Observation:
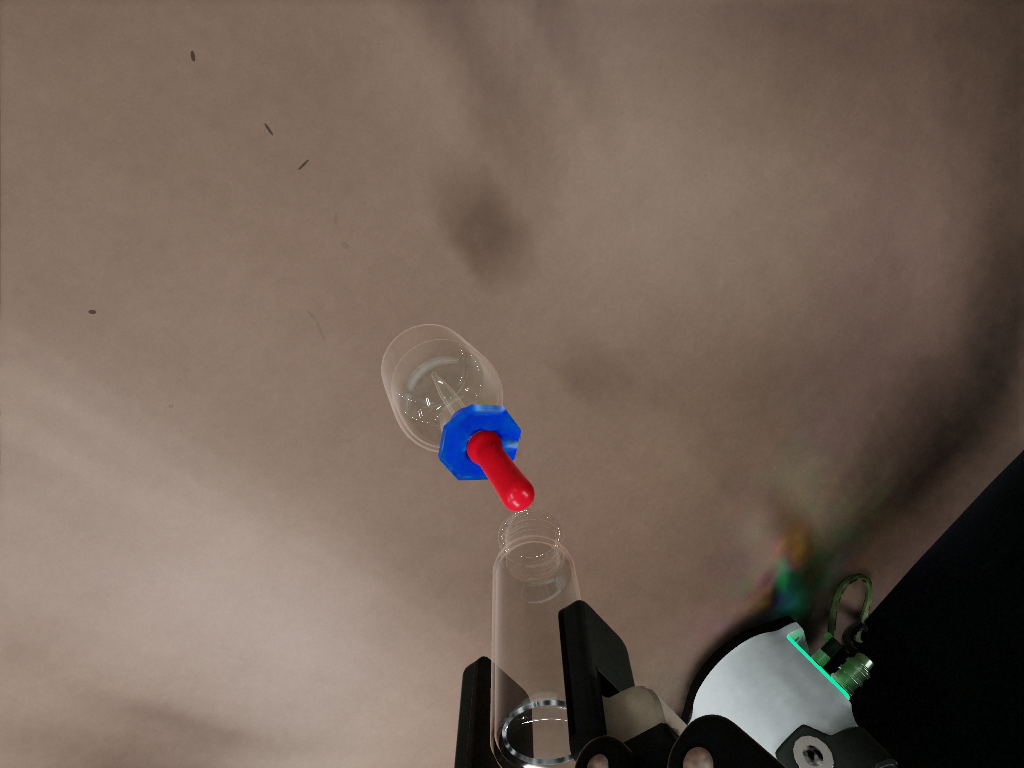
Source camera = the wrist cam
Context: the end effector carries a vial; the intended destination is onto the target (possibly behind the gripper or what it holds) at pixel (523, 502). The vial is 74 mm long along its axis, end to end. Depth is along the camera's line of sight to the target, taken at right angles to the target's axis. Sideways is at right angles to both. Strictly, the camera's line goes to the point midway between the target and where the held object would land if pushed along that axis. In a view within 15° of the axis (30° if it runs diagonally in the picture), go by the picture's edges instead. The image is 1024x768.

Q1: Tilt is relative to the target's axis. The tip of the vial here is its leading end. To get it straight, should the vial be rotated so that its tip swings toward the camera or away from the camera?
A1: Toward the camera

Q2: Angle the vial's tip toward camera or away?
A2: toward

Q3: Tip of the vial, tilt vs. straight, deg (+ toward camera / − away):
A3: -12°

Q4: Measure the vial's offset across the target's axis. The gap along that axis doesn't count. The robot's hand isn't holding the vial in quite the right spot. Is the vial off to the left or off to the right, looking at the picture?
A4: It's off to the left.

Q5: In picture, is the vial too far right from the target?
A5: No

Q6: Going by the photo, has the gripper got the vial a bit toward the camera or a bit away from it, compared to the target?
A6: A bit away from the camera, 7.6 mm.

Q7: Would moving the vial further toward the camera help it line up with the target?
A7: Yes

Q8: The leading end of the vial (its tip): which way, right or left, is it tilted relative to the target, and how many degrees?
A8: Right, 18°

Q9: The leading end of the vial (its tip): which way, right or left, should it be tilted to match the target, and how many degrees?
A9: Left, 18°

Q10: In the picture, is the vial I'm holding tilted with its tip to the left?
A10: No
